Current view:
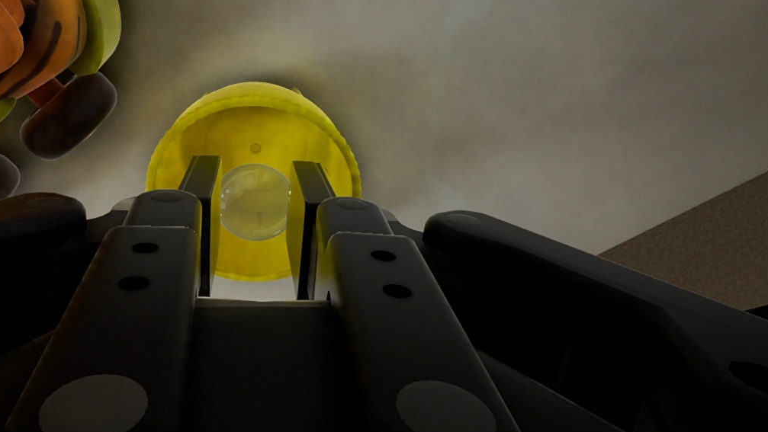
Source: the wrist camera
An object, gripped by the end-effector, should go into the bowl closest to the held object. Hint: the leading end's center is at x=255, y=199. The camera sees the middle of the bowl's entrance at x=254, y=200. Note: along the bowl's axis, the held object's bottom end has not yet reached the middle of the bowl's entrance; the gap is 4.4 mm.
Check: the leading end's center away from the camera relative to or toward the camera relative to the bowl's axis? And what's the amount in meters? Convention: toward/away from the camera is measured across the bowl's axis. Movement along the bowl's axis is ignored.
0.0029 m toward
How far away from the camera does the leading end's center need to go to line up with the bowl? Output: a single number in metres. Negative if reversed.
0.0029
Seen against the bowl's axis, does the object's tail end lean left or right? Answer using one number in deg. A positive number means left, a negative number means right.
0
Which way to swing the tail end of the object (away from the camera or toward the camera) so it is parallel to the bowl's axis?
away
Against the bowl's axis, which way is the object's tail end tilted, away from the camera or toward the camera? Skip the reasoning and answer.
toward
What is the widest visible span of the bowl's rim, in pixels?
198
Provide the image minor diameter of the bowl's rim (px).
170
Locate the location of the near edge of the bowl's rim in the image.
x=256, y=106
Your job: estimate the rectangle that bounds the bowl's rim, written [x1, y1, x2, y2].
[154, 106, 352, 276]
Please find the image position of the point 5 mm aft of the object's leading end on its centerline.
x=255, y=207
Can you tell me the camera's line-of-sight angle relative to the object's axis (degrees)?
24
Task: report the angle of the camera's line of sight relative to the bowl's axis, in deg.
31
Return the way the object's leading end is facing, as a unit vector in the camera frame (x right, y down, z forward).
[-0.05, -0.42, 0.91]
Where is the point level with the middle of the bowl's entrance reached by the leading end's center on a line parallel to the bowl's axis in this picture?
x=255, y=190
